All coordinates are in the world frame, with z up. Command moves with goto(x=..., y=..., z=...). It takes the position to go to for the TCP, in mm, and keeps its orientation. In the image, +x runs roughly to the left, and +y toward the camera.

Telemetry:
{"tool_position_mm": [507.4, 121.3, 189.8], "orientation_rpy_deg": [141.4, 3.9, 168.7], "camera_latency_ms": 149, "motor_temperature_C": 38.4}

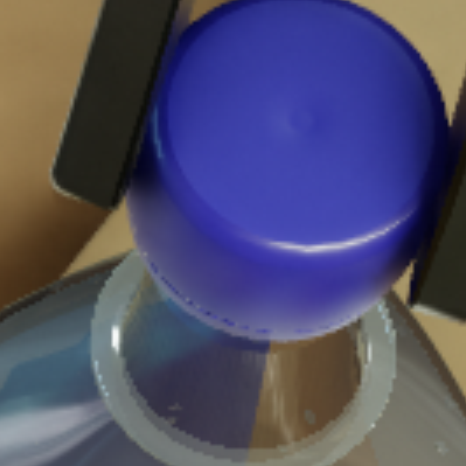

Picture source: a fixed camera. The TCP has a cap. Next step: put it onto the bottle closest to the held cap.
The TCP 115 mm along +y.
goto(x=507.4, y=236.3, z=189.8)
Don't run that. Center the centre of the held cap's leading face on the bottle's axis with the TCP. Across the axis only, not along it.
goto(x=507.8, y=124.0, z=189.8)
